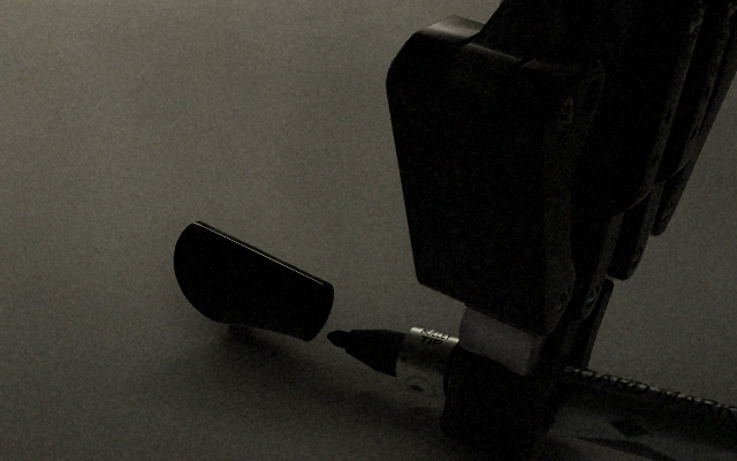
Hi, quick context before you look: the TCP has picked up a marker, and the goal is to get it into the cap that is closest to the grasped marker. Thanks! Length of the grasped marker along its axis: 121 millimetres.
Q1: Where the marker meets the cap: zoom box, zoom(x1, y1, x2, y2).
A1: zoom(260, 240, 440, 420)
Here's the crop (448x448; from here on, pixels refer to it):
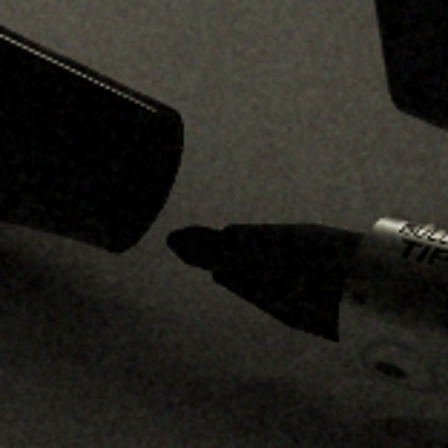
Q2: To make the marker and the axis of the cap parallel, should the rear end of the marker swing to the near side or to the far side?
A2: far side
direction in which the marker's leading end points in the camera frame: [-0.85, -0.18, 0.49]
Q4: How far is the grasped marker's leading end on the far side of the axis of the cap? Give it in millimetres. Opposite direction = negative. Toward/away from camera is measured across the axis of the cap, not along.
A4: 2
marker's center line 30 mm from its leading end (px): [437, 310]
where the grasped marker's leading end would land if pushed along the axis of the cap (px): [134, 223]
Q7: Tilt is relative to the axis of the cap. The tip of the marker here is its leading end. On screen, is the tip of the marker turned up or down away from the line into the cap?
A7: down
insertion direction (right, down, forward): [-0.86, -0.34, 0.37]
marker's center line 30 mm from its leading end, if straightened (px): [438, 357]
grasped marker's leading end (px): [168, 238]
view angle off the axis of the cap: 67°
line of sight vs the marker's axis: 60°
